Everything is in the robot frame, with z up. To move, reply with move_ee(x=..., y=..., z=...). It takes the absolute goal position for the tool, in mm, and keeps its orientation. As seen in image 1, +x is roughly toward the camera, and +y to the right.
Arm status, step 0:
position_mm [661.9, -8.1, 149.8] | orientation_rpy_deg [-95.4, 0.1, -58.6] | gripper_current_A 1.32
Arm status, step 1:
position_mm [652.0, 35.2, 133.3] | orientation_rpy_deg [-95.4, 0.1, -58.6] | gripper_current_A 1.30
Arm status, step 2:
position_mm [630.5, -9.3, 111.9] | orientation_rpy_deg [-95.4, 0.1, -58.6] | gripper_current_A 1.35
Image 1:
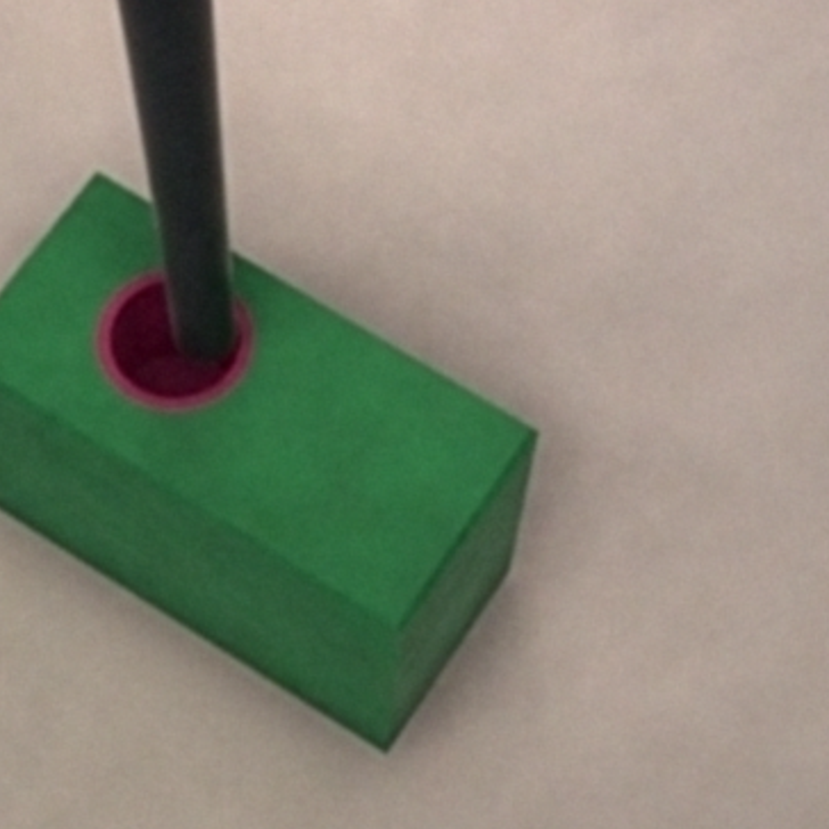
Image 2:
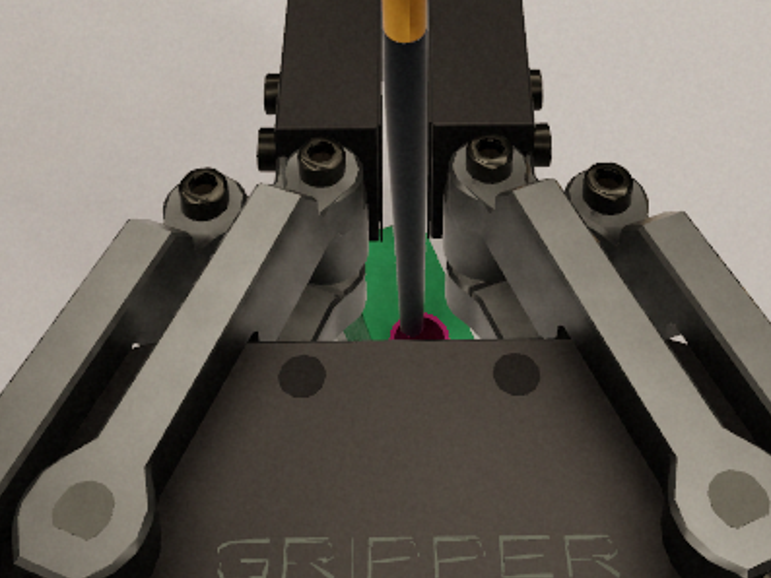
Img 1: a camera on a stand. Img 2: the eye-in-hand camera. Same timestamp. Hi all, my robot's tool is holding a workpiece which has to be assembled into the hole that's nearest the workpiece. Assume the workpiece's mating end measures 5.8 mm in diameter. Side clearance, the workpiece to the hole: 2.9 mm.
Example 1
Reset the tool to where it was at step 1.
move_ee(x=652.0, y=35.2, z=133.3)
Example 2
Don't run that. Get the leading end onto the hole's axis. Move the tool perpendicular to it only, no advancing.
move_ee(x=629.3, y=-12.0, z=111.9)
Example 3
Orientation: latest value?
[-95.4, 0.1, -58.6]
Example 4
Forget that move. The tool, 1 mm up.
move_ee(x=630.5, y=-9.3, z=112.9)
